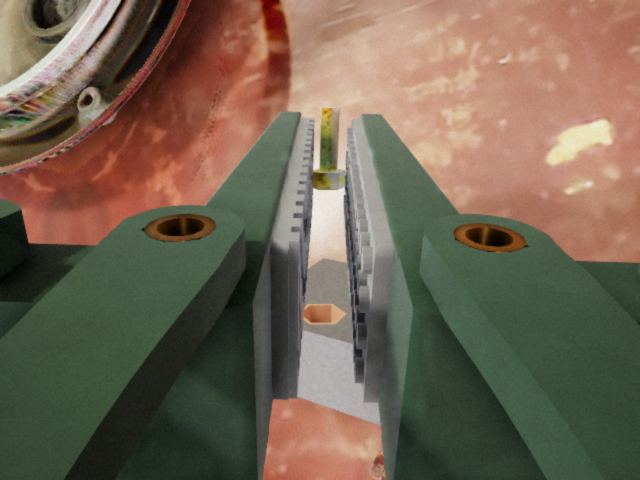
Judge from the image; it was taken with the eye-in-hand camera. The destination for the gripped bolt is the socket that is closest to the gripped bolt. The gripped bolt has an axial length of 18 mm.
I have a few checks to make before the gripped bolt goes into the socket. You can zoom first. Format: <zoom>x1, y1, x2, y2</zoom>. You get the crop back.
<zoom>170, 60, 460, 350</zoom>
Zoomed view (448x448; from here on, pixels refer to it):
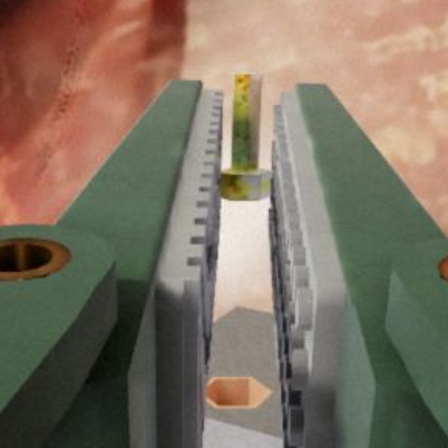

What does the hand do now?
Swing the gripped bolt's rear end 5 deg nearer to the camera, pivoting on its leading end. Shift the gripped bolt 1.9 mm to the left and 3.1 mm nearer to the camera. Then slide it straight in.

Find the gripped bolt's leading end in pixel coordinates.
[244, 196]

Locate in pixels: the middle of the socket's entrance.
[233, 392]

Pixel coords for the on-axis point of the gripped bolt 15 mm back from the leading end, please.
[242, 92]

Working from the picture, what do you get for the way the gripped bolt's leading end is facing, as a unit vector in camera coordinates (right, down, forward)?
[0.02, 0.96, 0.27]

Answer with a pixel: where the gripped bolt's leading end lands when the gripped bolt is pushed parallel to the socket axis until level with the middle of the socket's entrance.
[245, 382]

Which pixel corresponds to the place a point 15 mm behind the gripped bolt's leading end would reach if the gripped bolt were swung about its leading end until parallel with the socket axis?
[243, 93]
